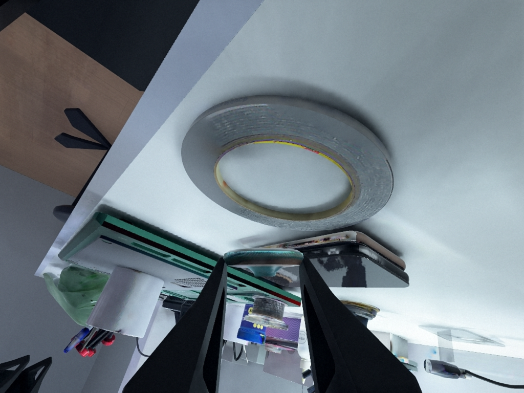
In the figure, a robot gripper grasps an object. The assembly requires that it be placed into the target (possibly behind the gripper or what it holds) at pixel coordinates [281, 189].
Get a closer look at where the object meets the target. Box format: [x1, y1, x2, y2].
[180, 80, 410, 310]
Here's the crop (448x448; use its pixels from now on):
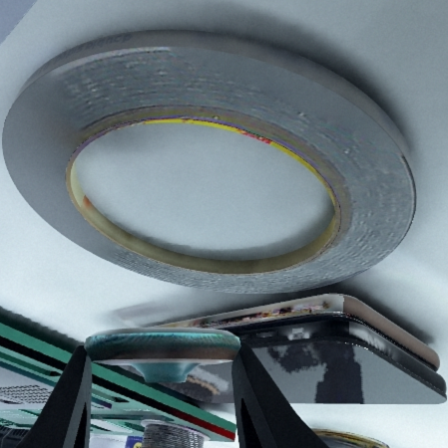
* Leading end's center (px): (162, 331)
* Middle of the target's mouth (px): (197, 213)
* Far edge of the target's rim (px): (184, 268)
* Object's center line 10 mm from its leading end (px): (162, 368)
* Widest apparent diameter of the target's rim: 269 px
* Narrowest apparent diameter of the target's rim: 144 px
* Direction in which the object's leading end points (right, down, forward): [-0.01, -0.96, 0.28]
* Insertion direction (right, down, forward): [0.21, -0.85, 0.49]

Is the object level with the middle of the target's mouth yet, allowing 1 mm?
No
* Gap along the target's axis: 0.0352 m
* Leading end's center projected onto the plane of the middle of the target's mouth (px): (185, 227)
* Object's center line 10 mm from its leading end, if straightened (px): (154, 366)

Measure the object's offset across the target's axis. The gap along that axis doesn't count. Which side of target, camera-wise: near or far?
Far.

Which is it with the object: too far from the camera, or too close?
Too far from the camera, 9.6 mm.

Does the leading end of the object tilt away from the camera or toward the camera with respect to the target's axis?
Toward

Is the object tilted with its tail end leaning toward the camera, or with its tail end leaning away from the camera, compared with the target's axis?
Away

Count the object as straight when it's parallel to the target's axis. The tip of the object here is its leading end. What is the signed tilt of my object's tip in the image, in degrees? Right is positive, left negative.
-13°

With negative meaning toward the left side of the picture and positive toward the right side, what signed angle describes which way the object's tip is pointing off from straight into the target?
-13°
